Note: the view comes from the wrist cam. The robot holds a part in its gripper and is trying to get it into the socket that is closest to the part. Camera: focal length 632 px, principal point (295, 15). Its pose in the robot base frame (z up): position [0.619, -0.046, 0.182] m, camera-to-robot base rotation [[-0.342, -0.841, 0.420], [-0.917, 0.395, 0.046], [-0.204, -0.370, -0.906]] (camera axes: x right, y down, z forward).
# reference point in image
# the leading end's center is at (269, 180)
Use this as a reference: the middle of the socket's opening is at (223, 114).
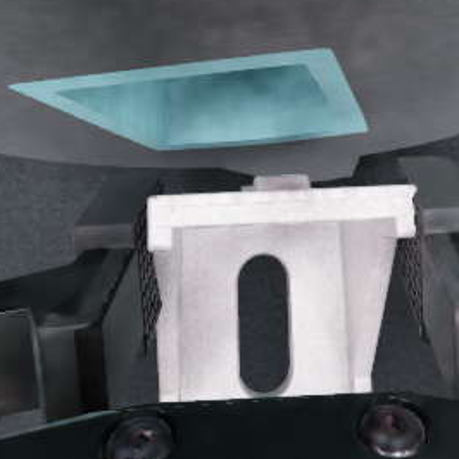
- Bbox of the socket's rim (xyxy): [51, 62, 348, 147]
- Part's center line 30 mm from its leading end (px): (276, 393)
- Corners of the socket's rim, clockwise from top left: (51, 91), (304, 62), (348, 130), (170, 147)
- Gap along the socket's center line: 10.8 mm
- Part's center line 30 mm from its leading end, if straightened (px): (275, 397)
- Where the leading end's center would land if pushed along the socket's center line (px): (267, 114)
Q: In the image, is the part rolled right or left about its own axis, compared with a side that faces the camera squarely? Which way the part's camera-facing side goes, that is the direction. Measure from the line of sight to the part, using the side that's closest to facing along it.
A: Right
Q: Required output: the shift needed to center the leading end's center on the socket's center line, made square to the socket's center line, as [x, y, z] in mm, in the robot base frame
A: [2.0, 6.3, 3.1]
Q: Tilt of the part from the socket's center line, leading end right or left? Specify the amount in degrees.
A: 0°
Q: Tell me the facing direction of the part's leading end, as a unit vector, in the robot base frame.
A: [0.94, -0.32, 0.10]
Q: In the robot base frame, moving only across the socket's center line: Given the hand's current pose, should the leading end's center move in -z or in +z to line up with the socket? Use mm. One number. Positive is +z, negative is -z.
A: 3.1
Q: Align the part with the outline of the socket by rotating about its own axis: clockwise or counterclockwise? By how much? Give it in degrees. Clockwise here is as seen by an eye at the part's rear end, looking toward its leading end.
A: Counterclockwise, 20°
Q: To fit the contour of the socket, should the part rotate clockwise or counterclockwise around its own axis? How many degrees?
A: Counterclockwise, 20°
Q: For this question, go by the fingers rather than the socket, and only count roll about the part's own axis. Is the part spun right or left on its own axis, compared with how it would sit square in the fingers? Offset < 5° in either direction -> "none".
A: Right
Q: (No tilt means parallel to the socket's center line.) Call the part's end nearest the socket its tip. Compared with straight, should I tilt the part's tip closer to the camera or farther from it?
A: Farther from the camera.
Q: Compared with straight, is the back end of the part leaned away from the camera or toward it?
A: Away from the camera
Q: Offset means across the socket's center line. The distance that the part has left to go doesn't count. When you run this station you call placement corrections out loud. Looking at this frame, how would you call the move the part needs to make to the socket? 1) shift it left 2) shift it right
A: 1
